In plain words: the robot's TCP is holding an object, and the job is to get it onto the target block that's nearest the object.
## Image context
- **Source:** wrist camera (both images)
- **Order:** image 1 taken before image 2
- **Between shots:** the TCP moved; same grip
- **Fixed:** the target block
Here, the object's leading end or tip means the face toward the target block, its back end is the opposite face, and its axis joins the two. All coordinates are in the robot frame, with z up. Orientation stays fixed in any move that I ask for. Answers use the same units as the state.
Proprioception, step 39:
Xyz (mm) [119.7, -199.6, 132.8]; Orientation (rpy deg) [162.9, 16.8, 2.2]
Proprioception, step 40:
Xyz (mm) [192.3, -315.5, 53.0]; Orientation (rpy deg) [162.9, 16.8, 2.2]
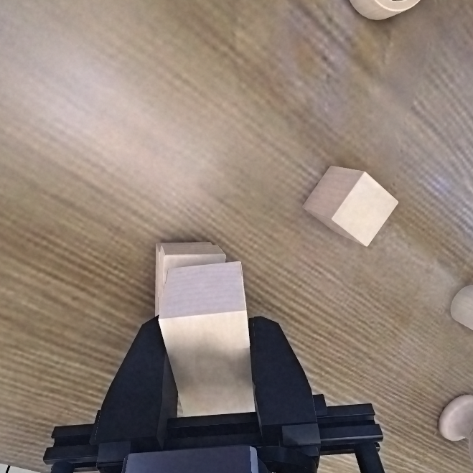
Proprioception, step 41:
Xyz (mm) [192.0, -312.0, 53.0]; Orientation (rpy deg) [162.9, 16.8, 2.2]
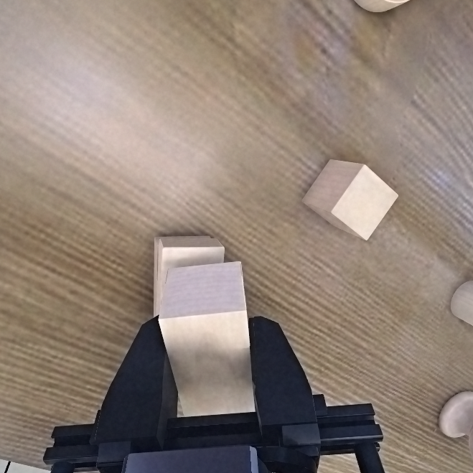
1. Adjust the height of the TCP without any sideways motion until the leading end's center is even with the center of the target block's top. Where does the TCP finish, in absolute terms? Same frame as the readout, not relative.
[192.0, -312.0, 41.0]
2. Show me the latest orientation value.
[162.9, 16.8, 2.2]
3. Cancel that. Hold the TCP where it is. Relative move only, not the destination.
[0.0, 0.0, 0.0]
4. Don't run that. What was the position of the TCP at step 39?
[119.7, -199.6, 132.8]
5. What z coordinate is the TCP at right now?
53.0 mm
